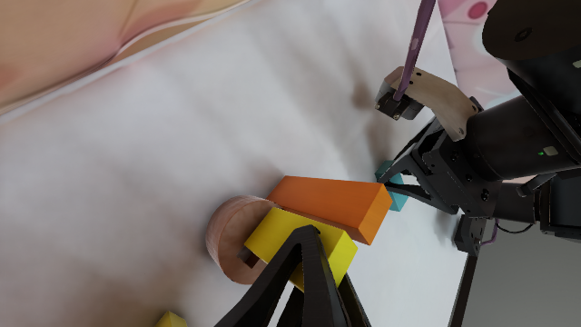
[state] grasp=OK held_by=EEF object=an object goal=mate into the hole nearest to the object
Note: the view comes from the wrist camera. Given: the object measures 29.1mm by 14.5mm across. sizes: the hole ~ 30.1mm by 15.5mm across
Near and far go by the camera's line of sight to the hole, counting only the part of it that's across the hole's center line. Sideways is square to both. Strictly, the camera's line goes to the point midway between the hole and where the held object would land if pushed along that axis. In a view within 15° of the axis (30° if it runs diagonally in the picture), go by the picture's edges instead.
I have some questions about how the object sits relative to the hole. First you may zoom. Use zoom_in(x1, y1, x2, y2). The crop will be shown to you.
zoom_in(220, 160, 360, 300)
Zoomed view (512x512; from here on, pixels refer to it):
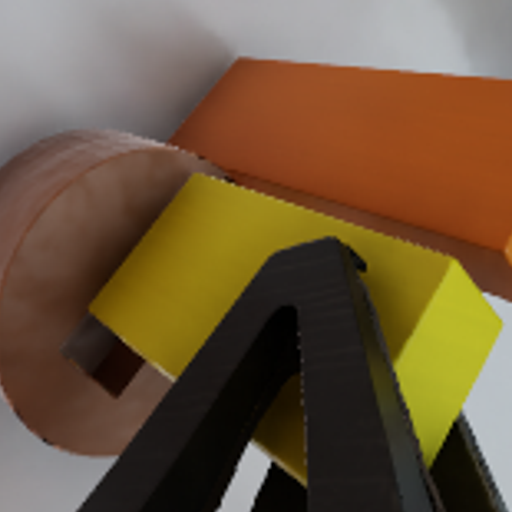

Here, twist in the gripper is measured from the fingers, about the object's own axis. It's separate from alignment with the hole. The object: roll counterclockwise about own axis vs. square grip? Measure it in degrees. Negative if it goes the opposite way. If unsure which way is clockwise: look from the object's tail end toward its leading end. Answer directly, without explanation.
0

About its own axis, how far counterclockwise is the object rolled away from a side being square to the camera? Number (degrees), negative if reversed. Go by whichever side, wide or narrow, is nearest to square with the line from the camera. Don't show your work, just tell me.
-13

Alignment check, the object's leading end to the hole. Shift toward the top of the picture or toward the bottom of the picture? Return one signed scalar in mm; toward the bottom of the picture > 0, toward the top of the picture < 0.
7.3

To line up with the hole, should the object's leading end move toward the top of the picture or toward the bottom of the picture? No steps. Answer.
down
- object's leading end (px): [167, 260]
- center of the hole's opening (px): [146, 299]
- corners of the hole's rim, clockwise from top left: [175, 203], [224, 256], [116, 400], [56, 349]
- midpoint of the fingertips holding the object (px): [349, 305]
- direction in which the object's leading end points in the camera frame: [-0.59, -0.01, 0.81]
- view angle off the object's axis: 34°
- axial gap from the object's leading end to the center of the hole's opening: 0.9 mm
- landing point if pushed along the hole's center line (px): [165, 259]
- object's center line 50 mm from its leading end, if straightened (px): [363, 367]
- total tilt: 1°
